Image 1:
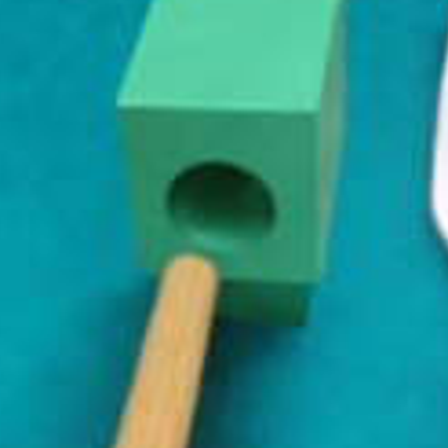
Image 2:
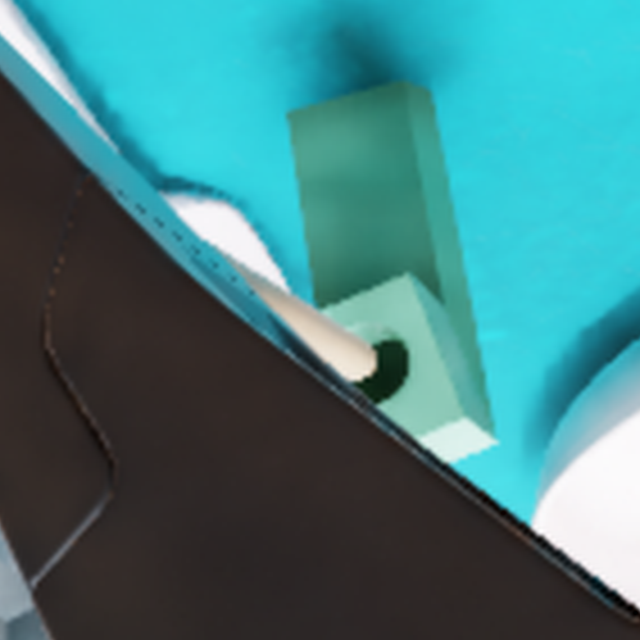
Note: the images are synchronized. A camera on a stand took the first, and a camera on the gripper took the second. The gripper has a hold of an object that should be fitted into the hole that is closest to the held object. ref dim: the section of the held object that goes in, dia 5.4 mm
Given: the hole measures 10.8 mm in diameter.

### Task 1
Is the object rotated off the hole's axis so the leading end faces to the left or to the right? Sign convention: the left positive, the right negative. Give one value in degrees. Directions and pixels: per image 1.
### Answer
1
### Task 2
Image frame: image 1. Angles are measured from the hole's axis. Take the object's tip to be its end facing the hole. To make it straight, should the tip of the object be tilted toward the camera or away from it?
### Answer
The tip should be tilted 2° toward the camera.
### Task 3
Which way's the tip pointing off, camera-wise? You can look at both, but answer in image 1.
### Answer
Away from the camera.
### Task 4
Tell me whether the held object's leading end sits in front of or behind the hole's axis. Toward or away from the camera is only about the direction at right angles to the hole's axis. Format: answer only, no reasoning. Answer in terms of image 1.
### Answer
In front
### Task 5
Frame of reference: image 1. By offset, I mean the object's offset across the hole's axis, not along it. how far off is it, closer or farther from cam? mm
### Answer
closer, 1.6 mm
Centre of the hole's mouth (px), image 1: (220, 207)
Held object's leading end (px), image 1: (192, 272)
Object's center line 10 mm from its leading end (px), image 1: (174, 345)
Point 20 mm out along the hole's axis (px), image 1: (185, 348)
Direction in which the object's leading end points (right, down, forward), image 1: [0.20, -0.62, 0.76]
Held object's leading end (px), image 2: (358, 360)
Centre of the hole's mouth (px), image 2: (368, 363)
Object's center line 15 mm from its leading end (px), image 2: (331, 346)
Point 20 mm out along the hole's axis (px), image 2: (334, 339)
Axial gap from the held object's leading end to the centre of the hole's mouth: 11.9 mm
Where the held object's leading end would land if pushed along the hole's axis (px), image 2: (377, 374)
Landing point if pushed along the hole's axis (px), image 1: (212, 192)
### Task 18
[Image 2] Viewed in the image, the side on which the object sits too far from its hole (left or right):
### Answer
Right
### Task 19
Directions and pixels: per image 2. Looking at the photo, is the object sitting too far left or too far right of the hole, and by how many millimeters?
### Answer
Too far right, 1.2 mm
